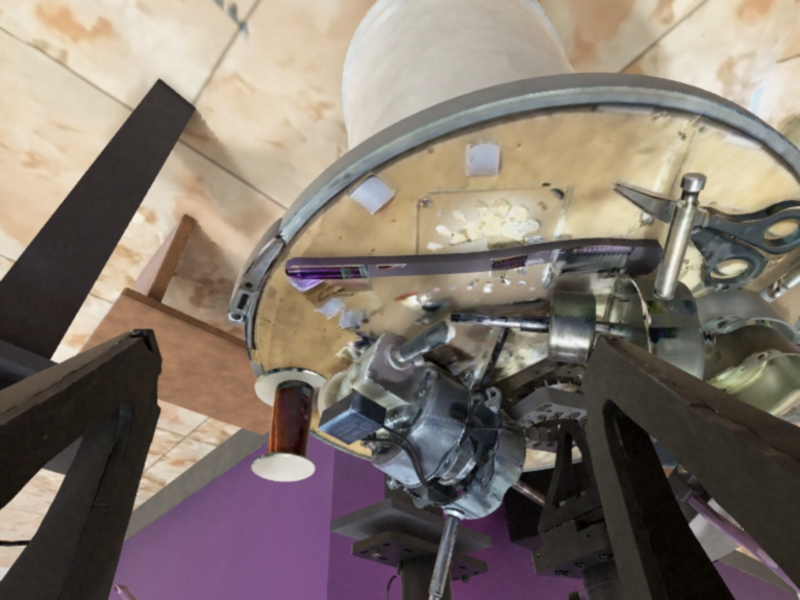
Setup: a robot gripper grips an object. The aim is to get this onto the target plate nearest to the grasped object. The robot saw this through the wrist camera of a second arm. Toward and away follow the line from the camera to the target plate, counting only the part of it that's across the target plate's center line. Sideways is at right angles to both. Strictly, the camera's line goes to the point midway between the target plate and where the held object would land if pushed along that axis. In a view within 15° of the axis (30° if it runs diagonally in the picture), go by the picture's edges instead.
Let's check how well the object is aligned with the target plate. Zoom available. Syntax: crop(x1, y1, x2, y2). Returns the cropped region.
crop(450, 330, 680, 560)
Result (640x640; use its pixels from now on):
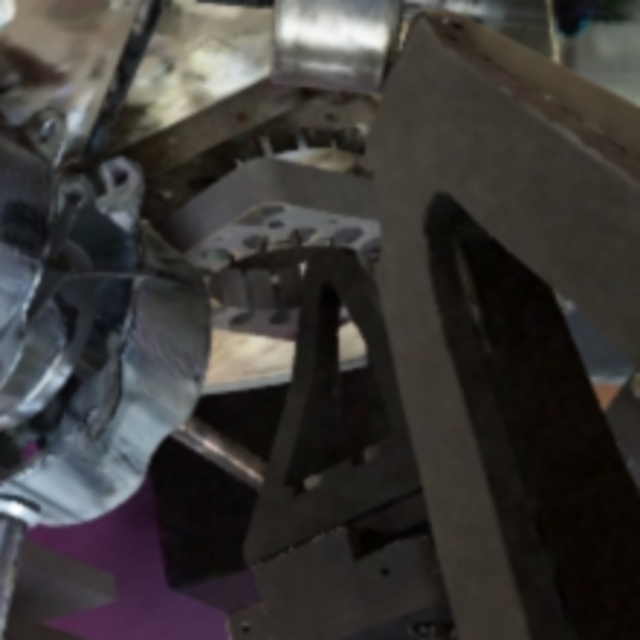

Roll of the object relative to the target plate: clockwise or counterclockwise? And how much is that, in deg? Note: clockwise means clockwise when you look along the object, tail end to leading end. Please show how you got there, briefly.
Across its leading end, its midline runs from (168, 215) to (384, 258)
Matched to the target plate, that would run from (210, 194) to (342, 276)
So it's rolled about 23° counterclockwise
So: Counterclockwise, 23°

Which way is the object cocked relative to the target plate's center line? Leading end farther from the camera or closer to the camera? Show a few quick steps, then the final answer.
If it were straight, the object would be seen about 62° from end-on
It's seen about 67° from end-on
Its tail end leans 67 - 62 = 5° farther from the camera, so its leading end points closer to the camera
So: Closer

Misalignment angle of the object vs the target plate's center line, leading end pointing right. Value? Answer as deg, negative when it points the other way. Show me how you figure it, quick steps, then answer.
Leading end at (280, 237)
10 mm back along its center line: (288, 272)
If it were straight, that would be at (289, 270)
The difference has a component of 2.3 px left
At about 3.81 px/mm, that's 2.3 / 3.81 = 0.6 mm
Its tail end leans asin(0.6 / 10) = 3° that way, so its leading end points right
So: 3

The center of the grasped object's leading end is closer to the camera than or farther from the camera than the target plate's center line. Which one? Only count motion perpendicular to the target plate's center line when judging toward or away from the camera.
Farther
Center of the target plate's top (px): (295, 193)
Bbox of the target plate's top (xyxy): [107, 77, 481, 287]
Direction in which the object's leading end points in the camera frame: [-0.02, -0.79, 0.62]
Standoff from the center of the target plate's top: 10.4 mm
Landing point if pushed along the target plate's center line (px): (270, 205)
